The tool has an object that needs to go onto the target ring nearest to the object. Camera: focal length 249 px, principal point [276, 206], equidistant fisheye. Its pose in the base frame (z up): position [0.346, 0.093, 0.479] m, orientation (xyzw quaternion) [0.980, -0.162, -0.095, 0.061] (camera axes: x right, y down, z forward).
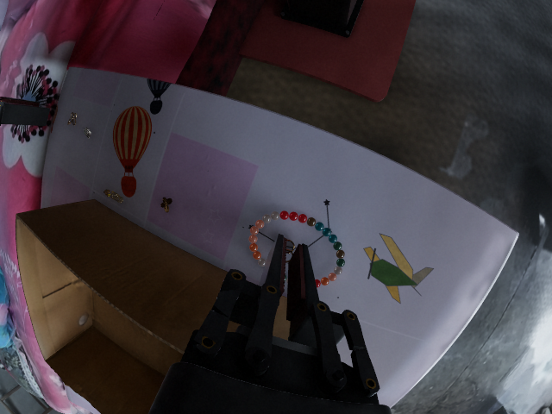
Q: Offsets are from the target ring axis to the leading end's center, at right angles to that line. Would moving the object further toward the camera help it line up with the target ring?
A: Yes
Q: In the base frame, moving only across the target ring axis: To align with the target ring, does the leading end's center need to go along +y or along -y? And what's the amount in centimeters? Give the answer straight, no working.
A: +y, 0.32 cm
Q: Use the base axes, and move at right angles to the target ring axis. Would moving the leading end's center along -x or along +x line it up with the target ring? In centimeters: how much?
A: +x, 0.14 cm
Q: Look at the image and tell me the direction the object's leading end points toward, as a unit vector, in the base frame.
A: [-0.07, 0.17, -0.98]
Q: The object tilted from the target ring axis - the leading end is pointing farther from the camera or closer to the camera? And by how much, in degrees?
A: Unclear from this view: somewhere between 23° closer and 26° farther. I'd look again from closer, or from another side.
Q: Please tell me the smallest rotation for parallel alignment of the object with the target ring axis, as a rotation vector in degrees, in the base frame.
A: [-10, -4, 0]
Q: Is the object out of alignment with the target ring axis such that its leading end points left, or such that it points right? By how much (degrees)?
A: Hard to tell from this view: somewhere between 44° left and 5° right. A closer look or another angle would help.
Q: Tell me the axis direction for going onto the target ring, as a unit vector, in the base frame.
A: [0.00, 0.00, -1.00]
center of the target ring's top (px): [287, 247]
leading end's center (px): [285, 255]
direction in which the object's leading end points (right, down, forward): [0.04, -0.29, 0.96]
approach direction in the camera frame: [0.17, -0.15, 0.97]
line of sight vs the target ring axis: 19°
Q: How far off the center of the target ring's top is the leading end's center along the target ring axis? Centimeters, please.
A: Unclear at this size: probably 0.60 to 2.90 cm. A closer look would settle it.
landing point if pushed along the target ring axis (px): [287, 250]
